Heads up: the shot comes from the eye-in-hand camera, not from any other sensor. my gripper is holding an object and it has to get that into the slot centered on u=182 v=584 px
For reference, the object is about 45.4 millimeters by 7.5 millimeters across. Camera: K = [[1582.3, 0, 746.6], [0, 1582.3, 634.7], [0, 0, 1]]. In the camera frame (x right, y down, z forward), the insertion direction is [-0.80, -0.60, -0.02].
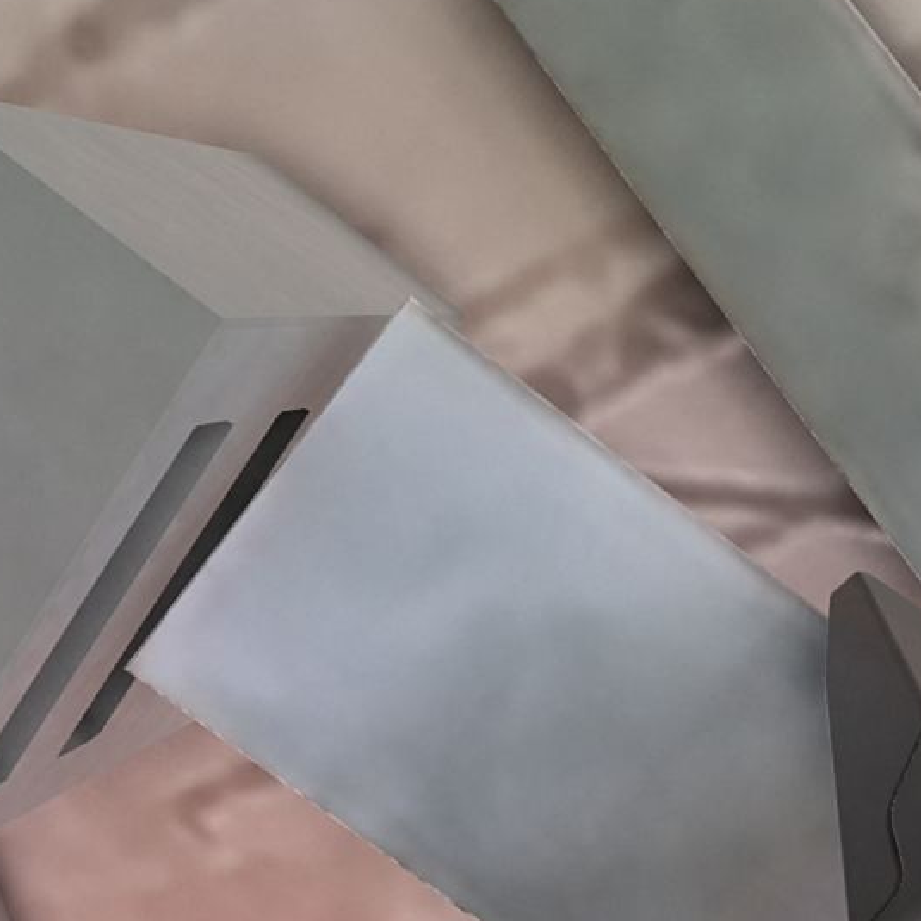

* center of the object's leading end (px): (272, 481)
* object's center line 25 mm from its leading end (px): (478, 632)
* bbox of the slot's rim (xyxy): [53, 406, 313, 760]
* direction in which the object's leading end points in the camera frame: [-0.80, -0.59, -0.04]
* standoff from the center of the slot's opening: 5 mm
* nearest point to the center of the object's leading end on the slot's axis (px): (217, 611)
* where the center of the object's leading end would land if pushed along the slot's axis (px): (233, 452)

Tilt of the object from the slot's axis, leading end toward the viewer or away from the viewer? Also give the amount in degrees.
1° toward

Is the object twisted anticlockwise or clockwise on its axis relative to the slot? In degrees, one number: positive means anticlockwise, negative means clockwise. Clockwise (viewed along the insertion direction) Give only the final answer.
-13

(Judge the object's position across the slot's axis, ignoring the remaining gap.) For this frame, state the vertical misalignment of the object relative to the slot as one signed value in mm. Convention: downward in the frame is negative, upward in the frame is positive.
+14 mm

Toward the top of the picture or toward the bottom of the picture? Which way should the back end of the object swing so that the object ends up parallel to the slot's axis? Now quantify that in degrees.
1° down

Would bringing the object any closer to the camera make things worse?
Yes

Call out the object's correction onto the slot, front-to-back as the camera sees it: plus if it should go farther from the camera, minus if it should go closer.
+16 mm

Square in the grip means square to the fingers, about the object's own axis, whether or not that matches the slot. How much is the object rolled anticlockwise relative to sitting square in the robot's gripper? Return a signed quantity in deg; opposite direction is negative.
-28
